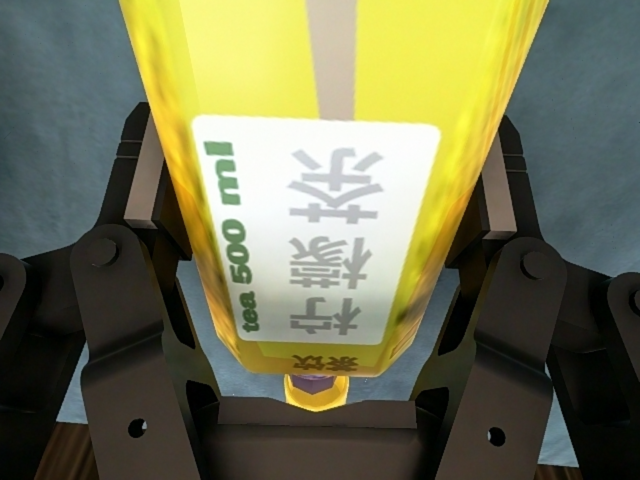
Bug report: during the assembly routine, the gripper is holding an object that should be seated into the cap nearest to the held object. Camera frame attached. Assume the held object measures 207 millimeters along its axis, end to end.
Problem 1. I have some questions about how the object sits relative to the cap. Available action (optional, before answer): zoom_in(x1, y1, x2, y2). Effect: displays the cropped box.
zoom_in(210, 250, 410, 450)
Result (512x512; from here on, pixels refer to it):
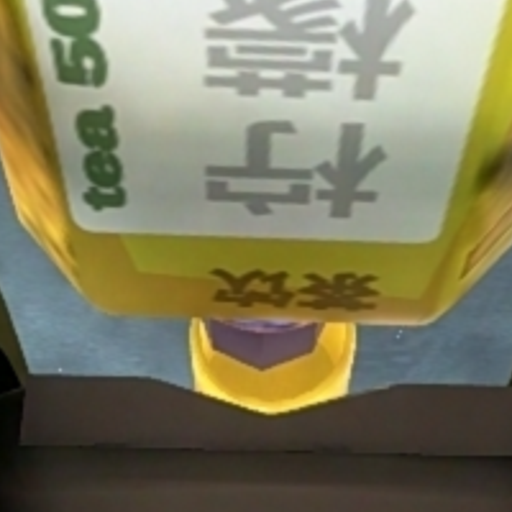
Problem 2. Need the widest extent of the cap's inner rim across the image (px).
144
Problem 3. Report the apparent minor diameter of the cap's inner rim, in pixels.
135
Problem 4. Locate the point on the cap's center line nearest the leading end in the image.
(273, 315)
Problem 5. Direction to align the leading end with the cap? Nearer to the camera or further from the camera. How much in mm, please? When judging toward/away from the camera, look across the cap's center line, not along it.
2.4 mm nearer
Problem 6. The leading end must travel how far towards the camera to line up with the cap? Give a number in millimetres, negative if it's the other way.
+2.4
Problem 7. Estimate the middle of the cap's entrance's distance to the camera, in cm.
19.2 cm
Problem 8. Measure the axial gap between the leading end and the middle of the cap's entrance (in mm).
4.5
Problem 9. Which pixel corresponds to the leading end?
(264, 302)
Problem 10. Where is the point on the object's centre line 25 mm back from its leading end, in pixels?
(267, 230)
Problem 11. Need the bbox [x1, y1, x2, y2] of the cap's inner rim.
[200, 264, 344, 399]
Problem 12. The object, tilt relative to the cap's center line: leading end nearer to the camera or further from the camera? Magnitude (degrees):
2 degrees further
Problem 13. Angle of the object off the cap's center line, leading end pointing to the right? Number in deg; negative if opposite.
-1
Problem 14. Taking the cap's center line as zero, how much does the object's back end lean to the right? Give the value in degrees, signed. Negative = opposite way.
+1
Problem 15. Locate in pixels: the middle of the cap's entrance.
(273, 328)
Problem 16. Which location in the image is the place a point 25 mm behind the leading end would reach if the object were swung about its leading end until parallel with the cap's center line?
(265, 224)
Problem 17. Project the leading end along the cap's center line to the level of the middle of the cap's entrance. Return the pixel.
(263, 315)
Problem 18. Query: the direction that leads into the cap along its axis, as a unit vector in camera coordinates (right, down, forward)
[-0.02, 0.72, 0.69]
